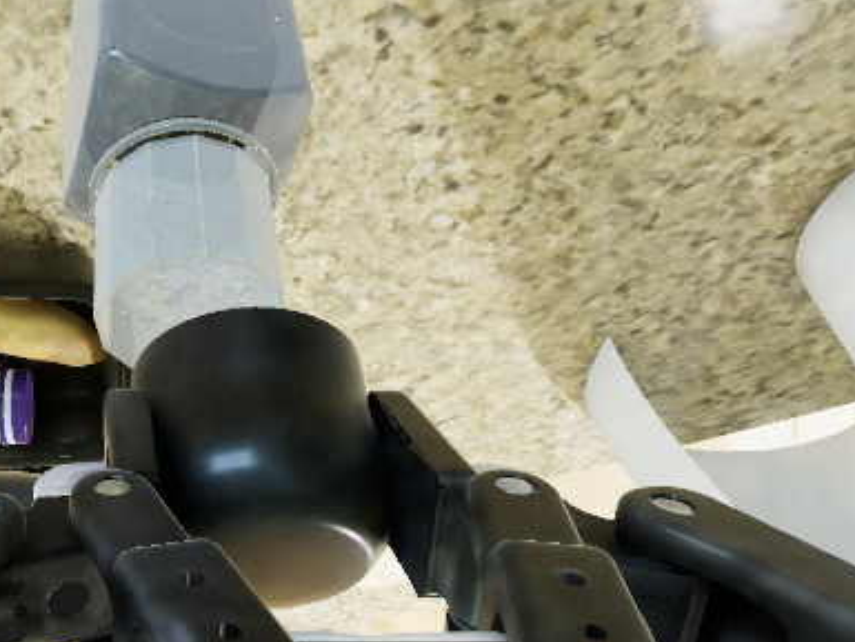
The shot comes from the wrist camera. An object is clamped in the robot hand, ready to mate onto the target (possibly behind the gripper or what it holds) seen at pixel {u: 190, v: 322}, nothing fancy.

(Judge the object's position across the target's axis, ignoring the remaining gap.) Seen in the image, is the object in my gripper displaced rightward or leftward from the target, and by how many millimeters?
Rightward, 9.9 mm

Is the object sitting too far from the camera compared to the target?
Yes

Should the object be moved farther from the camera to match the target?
No
